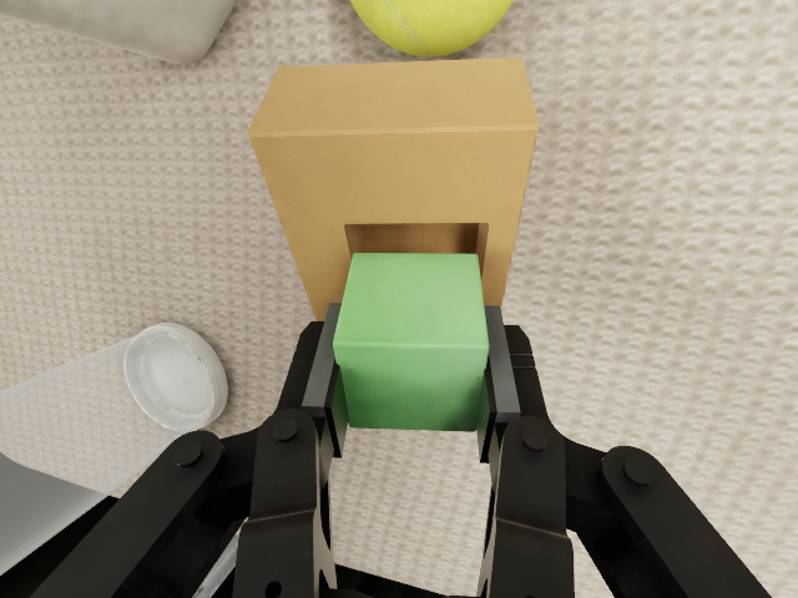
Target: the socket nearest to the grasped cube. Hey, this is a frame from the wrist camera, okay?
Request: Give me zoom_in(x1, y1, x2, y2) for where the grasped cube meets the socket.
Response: zoom_in(260, 170, 560, 470)
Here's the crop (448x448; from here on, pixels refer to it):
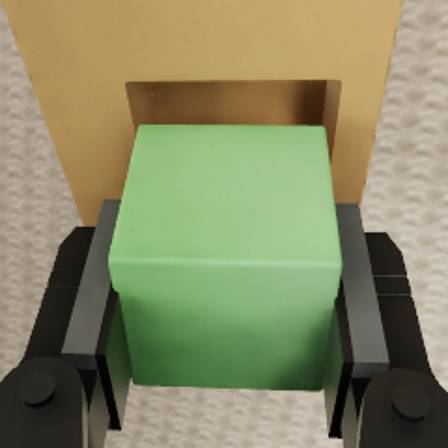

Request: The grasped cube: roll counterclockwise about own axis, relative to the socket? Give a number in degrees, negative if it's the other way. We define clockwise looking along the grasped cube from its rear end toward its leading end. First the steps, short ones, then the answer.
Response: Across its leading end, its midline runs from (147,191) to (318,193)
Matched to the socket, that would run from (147,192) to (318,192)
So it's rolled about 1° clockwise
Answer: -1

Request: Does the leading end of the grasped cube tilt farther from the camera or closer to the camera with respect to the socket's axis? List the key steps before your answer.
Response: If it were straight, the grasped cube would be seen about 52° from end-on
It's seen about 42° from end-on
Its rear end leans 52 - 42 = 10° closer to the camera, so its leading end points farther from the camera
Answer: Farther

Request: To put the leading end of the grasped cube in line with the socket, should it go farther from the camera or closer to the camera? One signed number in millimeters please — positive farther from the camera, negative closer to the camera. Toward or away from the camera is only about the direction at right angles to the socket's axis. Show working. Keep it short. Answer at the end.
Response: Leading end at (231,192), socket at (234,152)
Gap along the axis ≈ 7.6 mm
Pushed straight in, it lands at (232,165)
Its miss has a component of 12.5 px farther from the camera
Scale that way ≈ 3.03 px/mm
Offset = 12.5 / 3.03 = 4.1 mm
Answer: -4.1

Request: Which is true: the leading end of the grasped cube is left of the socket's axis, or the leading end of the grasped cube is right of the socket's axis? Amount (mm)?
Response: 0.3 mm left
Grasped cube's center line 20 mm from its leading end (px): (228,263)
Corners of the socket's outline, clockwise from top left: (123,81), (342,79), (324,210), (151,209)
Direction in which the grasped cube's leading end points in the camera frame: [0.06, -0.67, 0.74]
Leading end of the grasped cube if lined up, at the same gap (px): (233,180)
